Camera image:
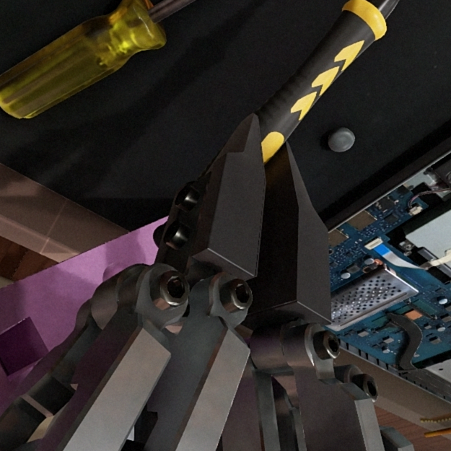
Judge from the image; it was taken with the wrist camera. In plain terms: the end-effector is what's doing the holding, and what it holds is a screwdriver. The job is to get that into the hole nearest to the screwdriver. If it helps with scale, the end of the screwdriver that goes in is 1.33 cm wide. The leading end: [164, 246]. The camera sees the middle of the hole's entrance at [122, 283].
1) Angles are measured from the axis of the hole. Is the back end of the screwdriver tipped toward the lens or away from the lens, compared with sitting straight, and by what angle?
Away from the lens, 11°

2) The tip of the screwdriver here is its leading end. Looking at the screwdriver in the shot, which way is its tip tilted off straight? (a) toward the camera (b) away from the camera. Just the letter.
a

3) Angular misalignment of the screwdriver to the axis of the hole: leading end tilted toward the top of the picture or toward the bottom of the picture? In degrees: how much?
16° down

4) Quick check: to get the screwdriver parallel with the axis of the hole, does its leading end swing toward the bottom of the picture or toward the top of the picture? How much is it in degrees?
16° up

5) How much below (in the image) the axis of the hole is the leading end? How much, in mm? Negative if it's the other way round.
-4
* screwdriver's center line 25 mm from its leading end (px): [209, 195]
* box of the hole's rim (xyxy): [102, 262, 140, 306]
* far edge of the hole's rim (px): [136, 274]
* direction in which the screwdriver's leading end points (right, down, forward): [-0.65, 0.73, 0.23]
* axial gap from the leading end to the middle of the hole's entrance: 27 mm
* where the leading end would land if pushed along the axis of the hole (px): [116, 275]
